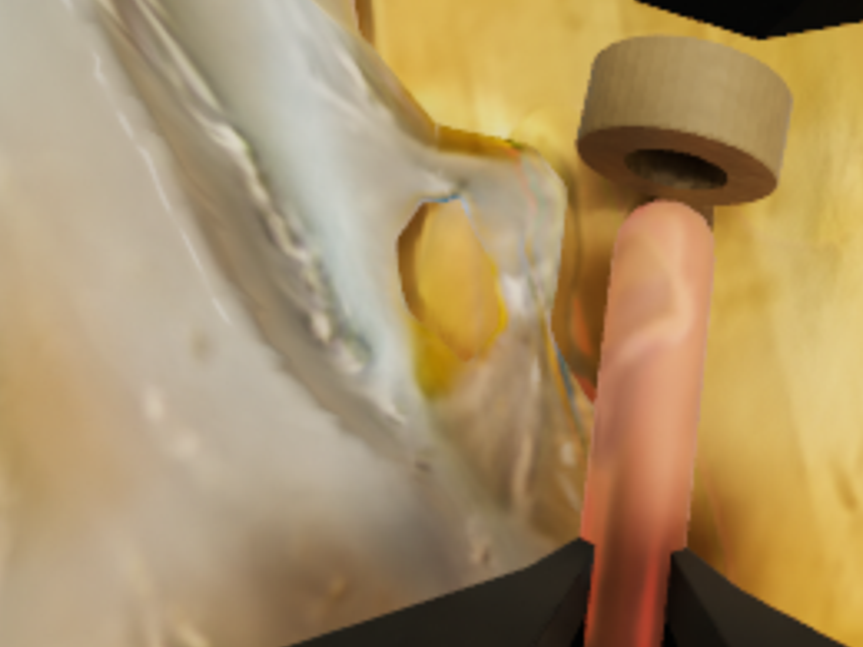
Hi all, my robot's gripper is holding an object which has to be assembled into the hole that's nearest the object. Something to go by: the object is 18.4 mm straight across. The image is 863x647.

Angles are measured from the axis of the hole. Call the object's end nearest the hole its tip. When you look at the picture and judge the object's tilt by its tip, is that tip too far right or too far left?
The tip is too far left.

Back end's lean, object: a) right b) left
a

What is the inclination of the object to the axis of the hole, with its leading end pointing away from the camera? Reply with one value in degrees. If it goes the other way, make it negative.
-0.9

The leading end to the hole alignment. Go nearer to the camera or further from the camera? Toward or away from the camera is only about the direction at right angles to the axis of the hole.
Further

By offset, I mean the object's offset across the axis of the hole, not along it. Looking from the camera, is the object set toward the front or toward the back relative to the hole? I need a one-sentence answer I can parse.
It is set toward the front.

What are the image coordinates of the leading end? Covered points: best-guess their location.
(670, 201)

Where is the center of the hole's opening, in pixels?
(675, 171)

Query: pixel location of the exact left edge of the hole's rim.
(623, 160)

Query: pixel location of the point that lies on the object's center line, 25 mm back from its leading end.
(655, 335)

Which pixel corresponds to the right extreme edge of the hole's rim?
(728, 181)

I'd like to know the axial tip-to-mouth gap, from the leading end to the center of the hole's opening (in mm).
6.9

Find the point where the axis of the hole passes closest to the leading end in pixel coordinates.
(669, 205)

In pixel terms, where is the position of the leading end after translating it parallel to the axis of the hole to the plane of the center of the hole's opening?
(677, 166)
